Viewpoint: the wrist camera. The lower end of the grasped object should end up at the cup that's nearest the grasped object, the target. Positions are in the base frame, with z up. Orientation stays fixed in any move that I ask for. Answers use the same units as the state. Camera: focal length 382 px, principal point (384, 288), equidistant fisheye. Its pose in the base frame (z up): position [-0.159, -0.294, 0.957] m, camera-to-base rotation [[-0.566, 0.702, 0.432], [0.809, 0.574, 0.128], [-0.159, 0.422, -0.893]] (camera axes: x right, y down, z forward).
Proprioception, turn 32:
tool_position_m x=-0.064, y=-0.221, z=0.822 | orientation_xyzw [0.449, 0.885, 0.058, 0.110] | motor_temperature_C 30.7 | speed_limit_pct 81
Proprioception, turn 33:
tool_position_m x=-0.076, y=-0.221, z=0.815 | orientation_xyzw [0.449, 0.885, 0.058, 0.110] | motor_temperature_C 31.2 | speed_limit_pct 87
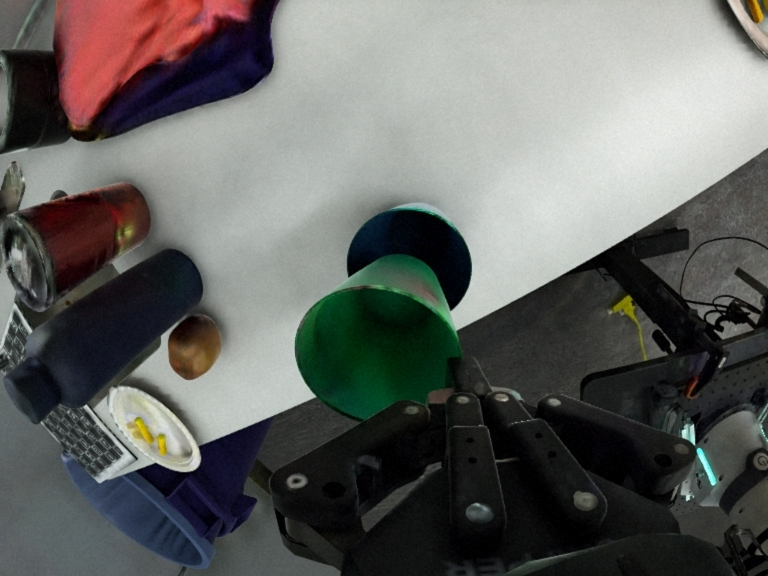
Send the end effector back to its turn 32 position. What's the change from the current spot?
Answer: x=0.012, y=0.000, z=0.007

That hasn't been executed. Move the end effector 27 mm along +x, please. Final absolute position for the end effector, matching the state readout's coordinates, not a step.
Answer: x=-0.049, y=-0.221, z=0.815

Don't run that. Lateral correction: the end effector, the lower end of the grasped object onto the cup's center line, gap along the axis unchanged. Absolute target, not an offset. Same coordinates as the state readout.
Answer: x=-0.092, y=-0.226, z=0.815
